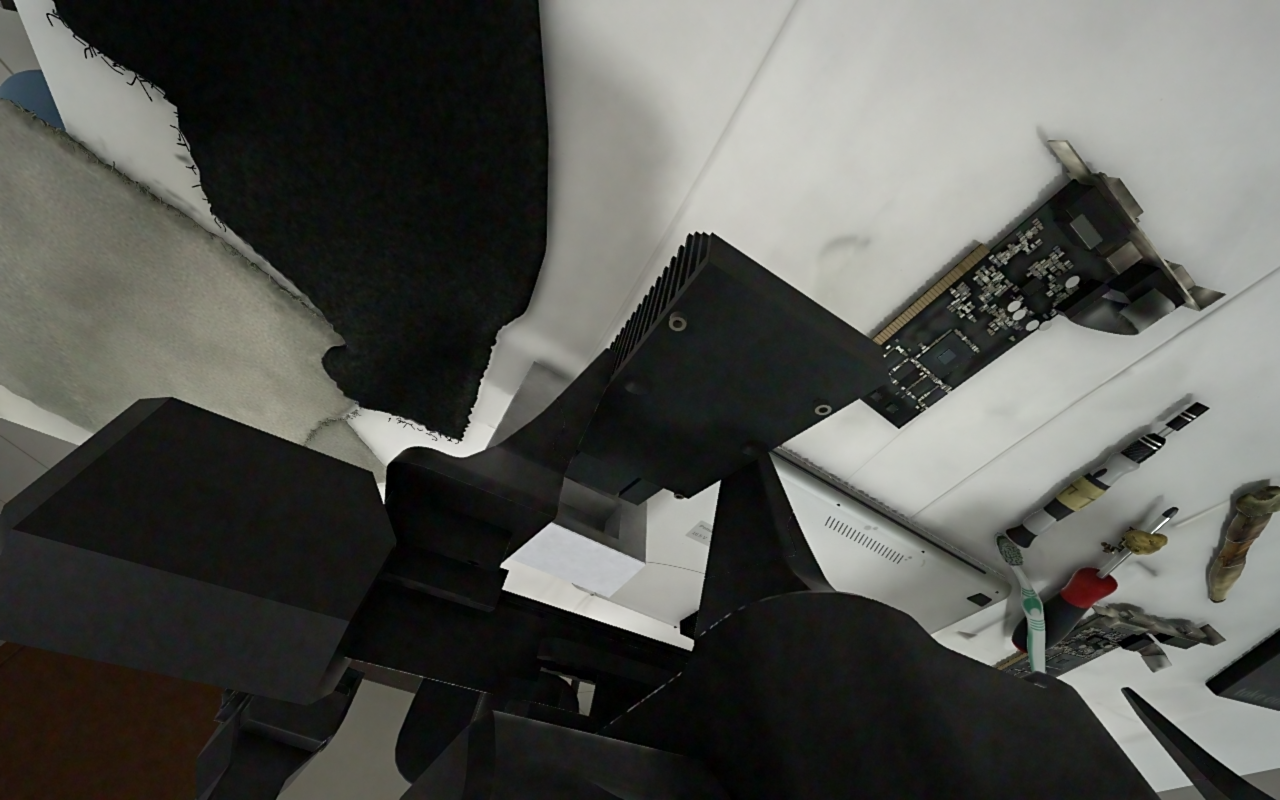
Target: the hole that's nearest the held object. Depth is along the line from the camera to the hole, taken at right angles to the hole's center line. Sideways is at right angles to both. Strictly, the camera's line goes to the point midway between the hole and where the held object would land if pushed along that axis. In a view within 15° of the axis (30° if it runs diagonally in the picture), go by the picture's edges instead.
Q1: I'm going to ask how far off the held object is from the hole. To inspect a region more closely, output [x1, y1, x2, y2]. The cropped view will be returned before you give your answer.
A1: [430, 210, 920, 700]
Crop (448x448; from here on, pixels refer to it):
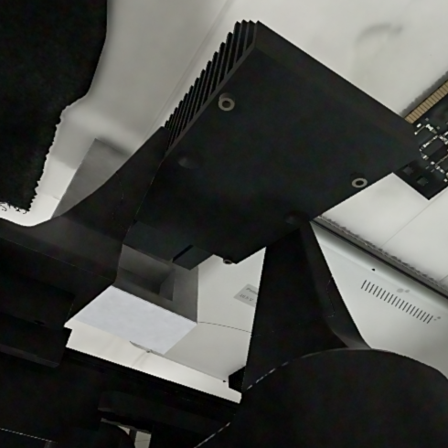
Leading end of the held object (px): (149, 235)
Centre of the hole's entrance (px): (127, 263)
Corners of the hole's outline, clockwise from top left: (82, 225), (175, 269), (172, 301), (69, 256)
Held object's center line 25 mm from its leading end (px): (169, 216)
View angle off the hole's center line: 45°
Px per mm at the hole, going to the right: 1.9
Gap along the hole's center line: 11 mm
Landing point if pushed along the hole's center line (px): (140, 247)
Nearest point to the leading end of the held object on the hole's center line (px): (137, 251)
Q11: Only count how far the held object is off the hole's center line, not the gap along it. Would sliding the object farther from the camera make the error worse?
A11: Yes
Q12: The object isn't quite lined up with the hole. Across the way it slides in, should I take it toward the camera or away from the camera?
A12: toward
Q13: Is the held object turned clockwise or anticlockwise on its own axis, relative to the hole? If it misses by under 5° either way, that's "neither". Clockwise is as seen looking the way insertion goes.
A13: neither
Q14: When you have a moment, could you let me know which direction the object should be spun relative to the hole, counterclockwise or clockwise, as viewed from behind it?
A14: Clockwise
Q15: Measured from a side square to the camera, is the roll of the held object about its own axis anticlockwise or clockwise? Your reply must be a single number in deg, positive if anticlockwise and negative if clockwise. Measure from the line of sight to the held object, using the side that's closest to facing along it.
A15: 26
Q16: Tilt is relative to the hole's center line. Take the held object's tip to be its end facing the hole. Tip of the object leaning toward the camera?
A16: No
